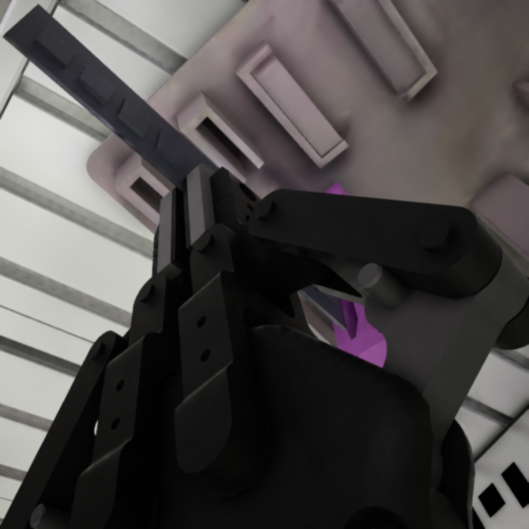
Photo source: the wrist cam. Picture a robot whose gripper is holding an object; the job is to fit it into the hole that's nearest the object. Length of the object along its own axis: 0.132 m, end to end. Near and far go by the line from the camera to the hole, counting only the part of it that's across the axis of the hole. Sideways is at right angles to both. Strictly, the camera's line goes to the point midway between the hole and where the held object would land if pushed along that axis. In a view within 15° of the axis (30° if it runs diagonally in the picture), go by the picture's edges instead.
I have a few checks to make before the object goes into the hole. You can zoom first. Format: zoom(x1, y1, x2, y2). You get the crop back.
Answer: zoom(80, 100, 410, 430)
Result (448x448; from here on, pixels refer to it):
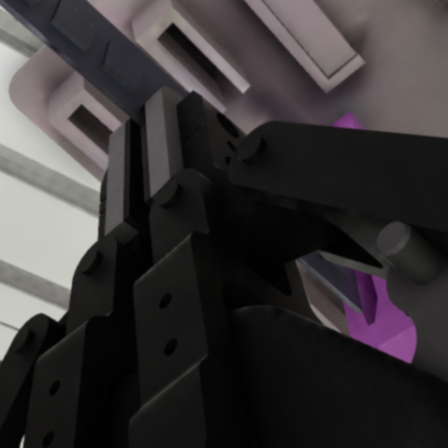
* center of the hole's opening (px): (363, 282)
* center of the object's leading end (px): (353, 275)
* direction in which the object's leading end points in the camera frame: [0.68, 0.59, 0.44]
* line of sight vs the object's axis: 56.2°
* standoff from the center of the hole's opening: 5 mm
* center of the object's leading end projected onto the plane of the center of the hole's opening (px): (364, 286)
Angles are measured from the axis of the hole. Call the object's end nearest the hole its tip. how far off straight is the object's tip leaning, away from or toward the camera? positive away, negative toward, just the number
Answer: -2.5°
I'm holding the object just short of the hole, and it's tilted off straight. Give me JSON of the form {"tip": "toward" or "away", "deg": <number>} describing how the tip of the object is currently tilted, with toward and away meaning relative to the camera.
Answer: {"tip": "toward", "deg": 2.5}
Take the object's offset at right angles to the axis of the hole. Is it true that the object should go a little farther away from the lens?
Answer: Yes
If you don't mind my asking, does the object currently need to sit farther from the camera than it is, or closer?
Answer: farther
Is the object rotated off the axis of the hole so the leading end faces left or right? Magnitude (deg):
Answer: 3.0° right
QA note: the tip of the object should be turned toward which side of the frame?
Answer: Left
